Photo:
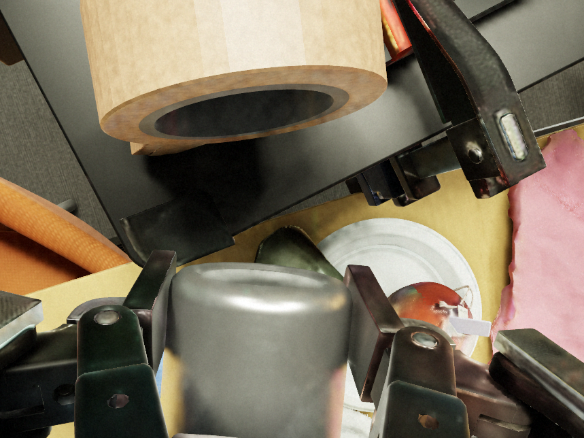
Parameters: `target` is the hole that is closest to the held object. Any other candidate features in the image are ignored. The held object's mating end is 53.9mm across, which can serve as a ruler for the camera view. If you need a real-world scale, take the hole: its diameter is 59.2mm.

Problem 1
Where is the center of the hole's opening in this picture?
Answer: (243, 117)
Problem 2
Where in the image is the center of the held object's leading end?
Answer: (262, 272)
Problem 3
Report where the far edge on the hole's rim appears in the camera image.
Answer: (245, 133)
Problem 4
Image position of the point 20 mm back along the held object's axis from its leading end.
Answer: (256, 338)
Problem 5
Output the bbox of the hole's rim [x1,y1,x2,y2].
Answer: [154, 89, 333, 137]
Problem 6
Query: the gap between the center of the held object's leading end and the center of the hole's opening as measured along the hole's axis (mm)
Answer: 49
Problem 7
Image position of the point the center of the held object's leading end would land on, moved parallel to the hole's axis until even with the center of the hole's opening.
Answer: (238, 99)
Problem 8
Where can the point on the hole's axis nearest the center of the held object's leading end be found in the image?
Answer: (263, 262)
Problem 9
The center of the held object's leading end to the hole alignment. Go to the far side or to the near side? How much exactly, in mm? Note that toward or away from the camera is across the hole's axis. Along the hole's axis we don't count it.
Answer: 23 mm to the far side
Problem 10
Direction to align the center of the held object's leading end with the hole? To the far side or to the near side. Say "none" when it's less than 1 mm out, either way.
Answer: Far side
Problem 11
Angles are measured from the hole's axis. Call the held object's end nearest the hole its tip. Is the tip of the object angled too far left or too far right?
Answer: Too far right
